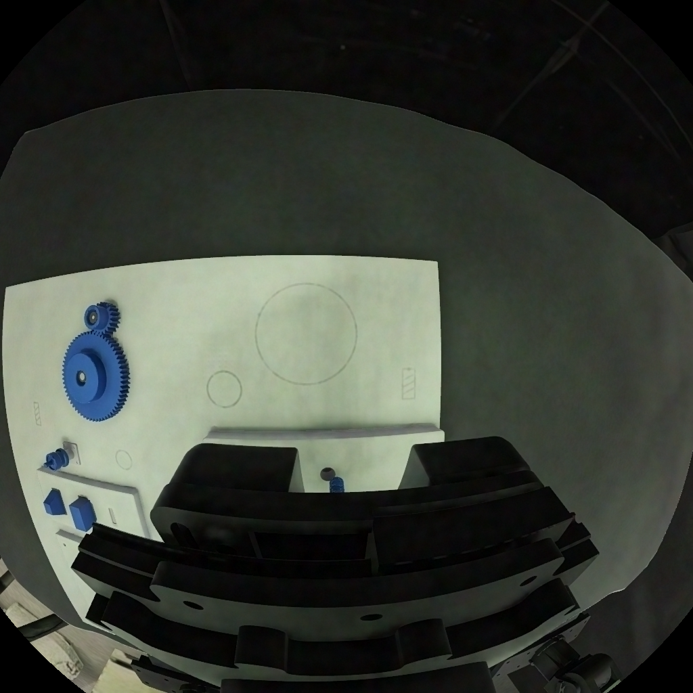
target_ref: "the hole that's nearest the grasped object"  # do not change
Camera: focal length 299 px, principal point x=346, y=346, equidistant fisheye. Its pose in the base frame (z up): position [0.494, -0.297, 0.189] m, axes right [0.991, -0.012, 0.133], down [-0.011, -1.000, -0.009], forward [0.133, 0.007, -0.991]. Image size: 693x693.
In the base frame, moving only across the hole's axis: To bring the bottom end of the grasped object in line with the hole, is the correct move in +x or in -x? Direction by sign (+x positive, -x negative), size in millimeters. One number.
-5

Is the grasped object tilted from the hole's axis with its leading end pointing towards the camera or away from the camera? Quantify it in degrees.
5° towards

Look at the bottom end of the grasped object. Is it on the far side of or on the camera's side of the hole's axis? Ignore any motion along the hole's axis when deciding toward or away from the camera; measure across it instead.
Far side

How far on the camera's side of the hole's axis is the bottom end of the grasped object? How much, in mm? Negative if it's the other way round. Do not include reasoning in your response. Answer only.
-4

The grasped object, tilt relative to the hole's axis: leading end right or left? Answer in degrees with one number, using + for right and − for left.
+5

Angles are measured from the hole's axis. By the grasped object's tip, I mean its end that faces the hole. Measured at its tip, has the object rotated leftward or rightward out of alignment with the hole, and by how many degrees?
Rightward, 5°

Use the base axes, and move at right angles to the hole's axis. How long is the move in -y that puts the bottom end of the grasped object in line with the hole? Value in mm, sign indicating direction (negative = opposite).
-3

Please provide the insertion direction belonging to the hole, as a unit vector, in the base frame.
[0.00, 0.00, -1.00]

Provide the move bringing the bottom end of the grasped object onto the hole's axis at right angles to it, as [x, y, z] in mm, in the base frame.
[-4.6, 3.0, 0.0]
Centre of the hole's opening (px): x=327, y=474
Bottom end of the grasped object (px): x=336, y=482
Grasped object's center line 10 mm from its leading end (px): x=336, y=491
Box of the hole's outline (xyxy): [320, 467, 335, 480]
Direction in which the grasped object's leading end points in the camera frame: [-0.05, -0.09, 0.99]
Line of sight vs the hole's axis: 24°
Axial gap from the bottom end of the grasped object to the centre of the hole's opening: 5 mm
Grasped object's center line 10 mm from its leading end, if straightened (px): x=338, y=489
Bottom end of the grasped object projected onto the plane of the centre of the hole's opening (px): x=335, y=478
